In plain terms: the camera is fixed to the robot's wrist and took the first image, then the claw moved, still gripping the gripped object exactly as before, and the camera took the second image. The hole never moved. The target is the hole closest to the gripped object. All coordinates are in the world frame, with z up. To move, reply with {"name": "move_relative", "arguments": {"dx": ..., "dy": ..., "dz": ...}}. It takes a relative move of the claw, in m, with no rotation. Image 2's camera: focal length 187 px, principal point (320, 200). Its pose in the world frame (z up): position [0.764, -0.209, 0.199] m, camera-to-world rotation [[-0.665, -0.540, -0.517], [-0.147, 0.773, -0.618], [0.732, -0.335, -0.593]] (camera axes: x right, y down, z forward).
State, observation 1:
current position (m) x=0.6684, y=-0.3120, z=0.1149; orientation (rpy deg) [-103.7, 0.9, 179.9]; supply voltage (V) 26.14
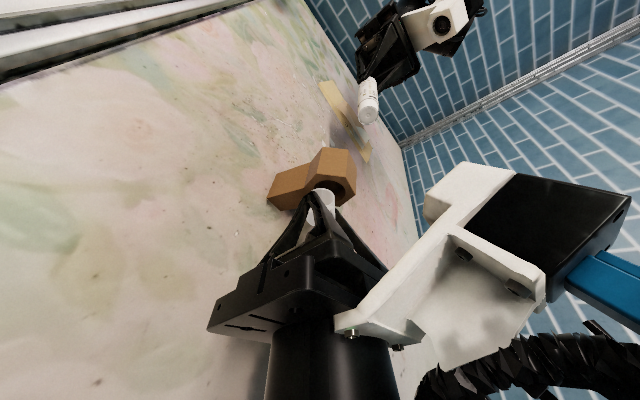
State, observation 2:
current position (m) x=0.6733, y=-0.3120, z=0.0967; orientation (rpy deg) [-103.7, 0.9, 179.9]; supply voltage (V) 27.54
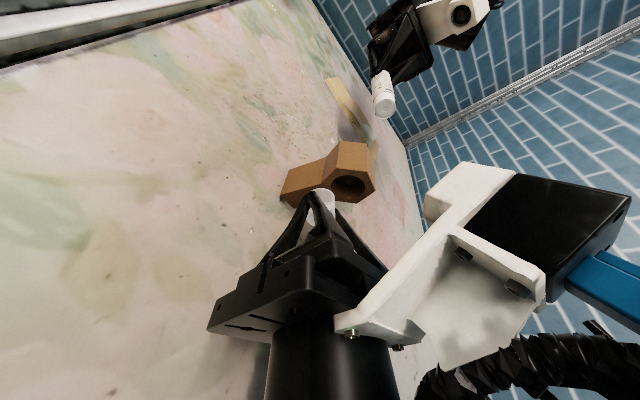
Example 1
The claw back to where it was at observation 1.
{"name": "move_relative", "arguments": {"dx": -0.0049, "dy": 0.0000, "dz": 0.0182}}
